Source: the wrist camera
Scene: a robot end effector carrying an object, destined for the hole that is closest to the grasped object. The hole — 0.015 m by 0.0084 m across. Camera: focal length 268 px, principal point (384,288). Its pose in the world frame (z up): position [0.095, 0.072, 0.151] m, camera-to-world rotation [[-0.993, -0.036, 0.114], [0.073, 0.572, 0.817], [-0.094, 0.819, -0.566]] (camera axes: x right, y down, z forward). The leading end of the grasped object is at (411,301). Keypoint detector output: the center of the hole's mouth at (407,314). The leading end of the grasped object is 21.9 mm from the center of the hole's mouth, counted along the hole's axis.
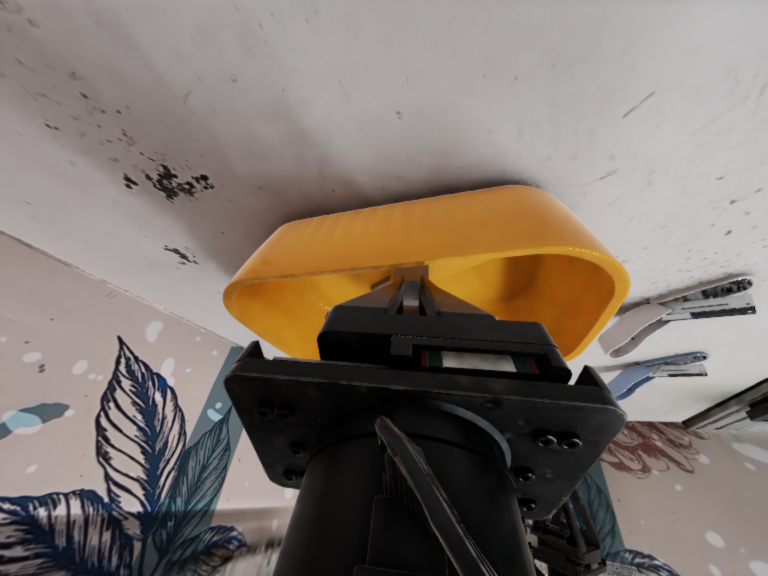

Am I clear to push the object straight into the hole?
No. Shift the object 2 mm left and 3 mm farther from the camera. Then slide it straight in.
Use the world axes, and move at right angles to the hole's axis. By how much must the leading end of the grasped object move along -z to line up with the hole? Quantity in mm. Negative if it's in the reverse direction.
+3
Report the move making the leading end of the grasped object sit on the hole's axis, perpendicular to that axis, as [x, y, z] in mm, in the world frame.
[2.3, 0.0, -2.8]
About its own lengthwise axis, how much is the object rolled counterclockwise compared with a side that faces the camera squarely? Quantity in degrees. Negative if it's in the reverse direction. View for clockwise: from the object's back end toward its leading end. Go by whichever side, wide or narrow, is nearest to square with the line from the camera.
+2
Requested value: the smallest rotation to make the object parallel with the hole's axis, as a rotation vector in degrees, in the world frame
[0, 0, 1]
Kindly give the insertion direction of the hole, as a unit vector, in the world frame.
[0.00, 1.00, 0.00]
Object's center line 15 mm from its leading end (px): (412,288)
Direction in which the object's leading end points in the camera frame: [0.05, 0.58, 0.82]
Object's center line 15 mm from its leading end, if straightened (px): (411,288)
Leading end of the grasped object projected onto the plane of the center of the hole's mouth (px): (410,317)
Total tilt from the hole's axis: 1 deg
